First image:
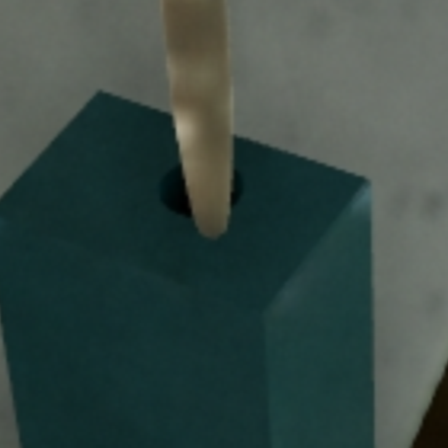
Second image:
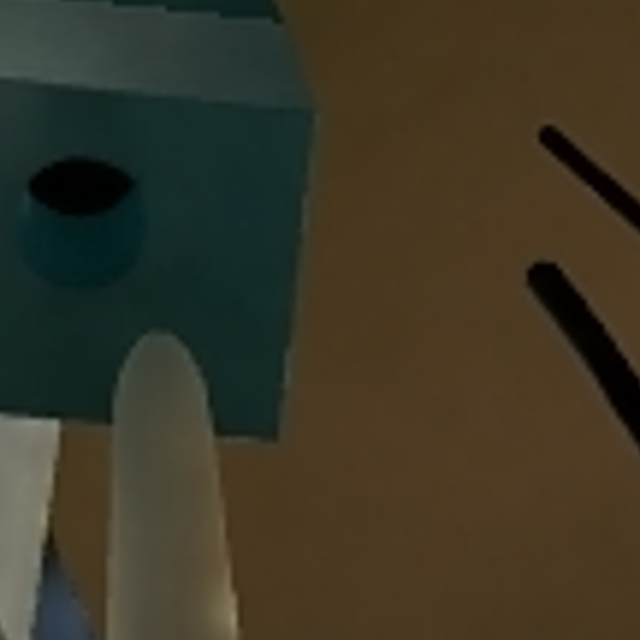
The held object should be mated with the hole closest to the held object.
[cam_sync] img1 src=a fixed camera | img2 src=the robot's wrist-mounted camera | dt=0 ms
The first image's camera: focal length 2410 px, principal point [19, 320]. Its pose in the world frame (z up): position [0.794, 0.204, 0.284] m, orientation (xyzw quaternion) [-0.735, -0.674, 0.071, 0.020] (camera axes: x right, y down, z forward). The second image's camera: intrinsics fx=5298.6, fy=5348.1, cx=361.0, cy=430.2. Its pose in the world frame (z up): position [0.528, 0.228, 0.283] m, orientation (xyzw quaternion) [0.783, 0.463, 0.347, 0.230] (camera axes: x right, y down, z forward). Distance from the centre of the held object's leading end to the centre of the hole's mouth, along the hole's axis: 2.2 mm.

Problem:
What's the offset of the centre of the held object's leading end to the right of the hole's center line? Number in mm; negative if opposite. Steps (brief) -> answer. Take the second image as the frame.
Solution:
Leading end at [158, 352], hole at [80, 224]
Gap along the axis ≈ 2.2 mm
Pushed straight in, it lands at [157, 345]
Its miss has a component of 75.5 px to the right
Scale that way ≈ 16.77 px/mm
Offset = 75.5 / 16.77 = 4.5 mm
Answer: 4.5
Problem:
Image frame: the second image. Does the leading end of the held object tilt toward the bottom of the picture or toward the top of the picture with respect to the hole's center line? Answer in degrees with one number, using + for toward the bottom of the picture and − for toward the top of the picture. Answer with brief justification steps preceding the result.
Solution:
Leading end at [158, 352]
50 mm back along its center line: [167, 519]
If it were straight, that would be at [176, 526]
The difference has a component of 6.8 px toward the top of the picture
At about 19.69 px/mm, that's 6.8 / 19.69 = 0.3 mm
Its rear end leans asin(0.3 / 50) = 0° that way
Answer: 0
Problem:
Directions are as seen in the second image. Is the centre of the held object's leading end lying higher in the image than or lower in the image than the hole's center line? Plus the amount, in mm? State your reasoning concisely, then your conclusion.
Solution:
Leading end at [158, 352], hole at [80, 224]
Gap along the axis ≈ 2.2 mm
Pushed straight in, it lands at [157, 345]
Its miss has a component of 121.9 px toward the bottom of the picture
Scale that way ≈ 16.69 px/mm
Offset = 121.9 / 16.69 = 7.3 mm
Answer: 7.3 mm lower
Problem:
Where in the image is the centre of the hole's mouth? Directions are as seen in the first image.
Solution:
[201, 188]
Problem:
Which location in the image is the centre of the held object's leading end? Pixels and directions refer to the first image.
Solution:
[212, 232]
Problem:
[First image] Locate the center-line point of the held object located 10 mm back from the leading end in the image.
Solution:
[205, 147]
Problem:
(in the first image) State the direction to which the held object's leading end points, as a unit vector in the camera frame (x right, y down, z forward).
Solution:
[0.12, 0.72, 0.69]
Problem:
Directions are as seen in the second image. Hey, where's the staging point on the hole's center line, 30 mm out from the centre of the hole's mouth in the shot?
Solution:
[83, 308]
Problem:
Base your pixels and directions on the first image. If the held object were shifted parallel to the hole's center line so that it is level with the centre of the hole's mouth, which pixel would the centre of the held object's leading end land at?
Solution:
[214, 250]
